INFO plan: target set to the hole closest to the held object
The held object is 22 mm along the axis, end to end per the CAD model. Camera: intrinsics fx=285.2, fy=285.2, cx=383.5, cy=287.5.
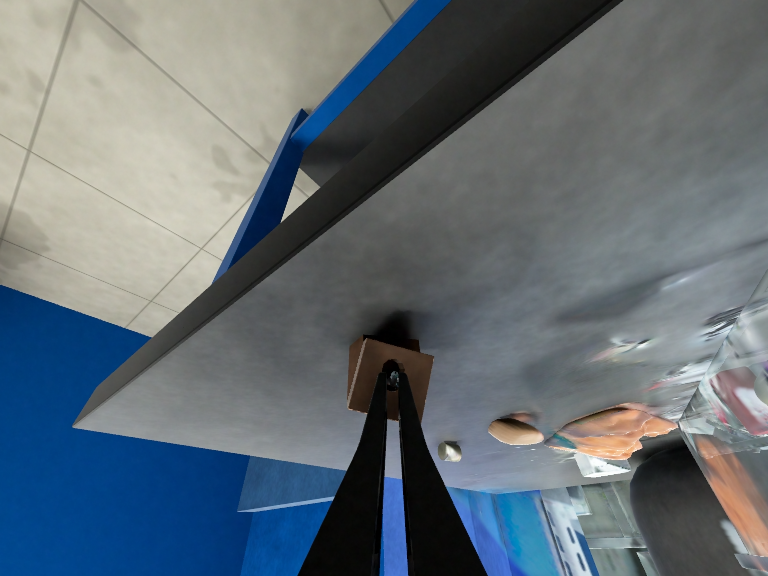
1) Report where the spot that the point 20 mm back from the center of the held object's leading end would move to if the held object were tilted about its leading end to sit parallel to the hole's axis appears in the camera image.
(401, 387)
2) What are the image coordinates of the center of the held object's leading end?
(392, 384)
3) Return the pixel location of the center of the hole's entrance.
(393, 370)
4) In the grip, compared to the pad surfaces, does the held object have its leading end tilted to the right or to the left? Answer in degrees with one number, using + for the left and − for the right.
3
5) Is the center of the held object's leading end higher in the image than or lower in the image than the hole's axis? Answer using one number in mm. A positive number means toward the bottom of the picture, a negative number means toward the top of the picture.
6.3
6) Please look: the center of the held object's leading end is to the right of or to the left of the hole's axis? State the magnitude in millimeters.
Left, 1.6 mm
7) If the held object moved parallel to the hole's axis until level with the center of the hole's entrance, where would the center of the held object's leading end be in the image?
(390, 383)
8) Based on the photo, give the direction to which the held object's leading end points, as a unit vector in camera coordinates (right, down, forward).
[-0.02, 0.47, 0.88]
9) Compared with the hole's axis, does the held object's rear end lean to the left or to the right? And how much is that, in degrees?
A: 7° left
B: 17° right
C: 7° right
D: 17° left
A
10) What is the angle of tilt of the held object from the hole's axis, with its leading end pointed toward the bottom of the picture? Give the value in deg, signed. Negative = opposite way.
13
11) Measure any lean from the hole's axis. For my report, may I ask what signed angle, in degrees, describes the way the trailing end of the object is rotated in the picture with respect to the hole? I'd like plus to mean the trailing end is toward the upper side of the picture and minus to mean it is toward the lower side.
+13°
